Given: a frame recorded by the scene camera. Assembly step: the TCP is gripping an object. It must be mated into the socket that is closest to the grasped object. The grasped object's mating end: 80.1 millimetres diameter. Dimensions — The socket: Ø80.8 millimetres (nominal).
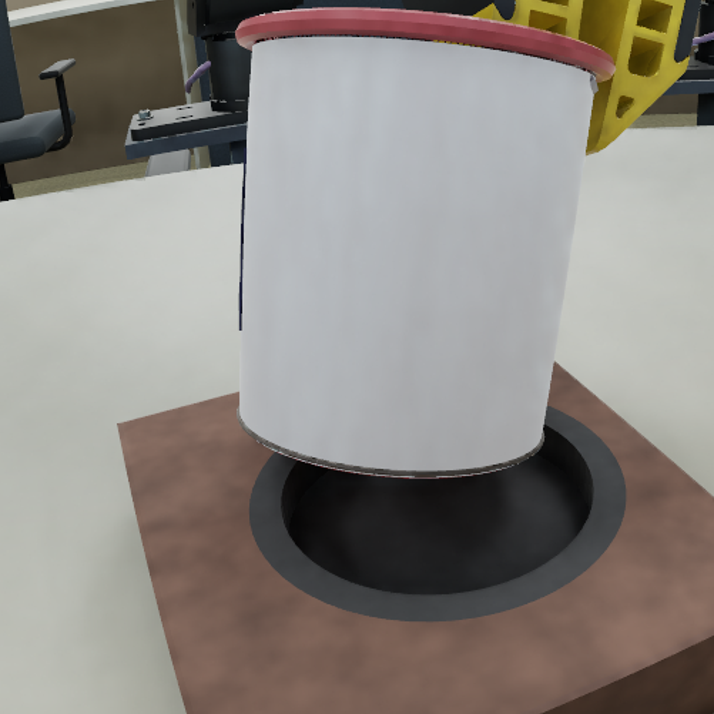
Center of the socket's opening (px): (436, 485)
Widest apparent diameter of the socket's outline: 313 px
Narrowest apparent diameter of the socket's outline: 191 px
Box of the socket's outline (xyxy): [281, 402, 593, 594]
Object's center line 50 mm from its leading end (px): (407, 233)
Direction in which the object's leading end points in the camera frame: [-0.10, 0.96, 0.27]
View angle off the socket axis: 53°
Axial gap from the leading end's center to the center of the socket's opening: 12.2 mm
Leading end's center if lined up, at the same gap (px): (433, 446)
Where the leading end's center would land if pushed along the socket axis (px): (394, 463)

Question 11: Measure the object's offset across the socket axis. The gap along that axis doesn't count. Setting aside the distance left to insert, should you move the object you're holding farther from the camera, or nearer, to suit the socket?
Nearer

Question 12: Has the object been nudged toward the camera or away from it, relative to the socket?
Away from it

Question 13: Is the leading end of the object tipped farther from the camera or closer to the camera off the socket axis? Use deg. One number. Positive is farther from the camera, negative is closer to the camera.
-15

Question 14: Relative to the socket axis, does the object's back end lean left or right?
Right
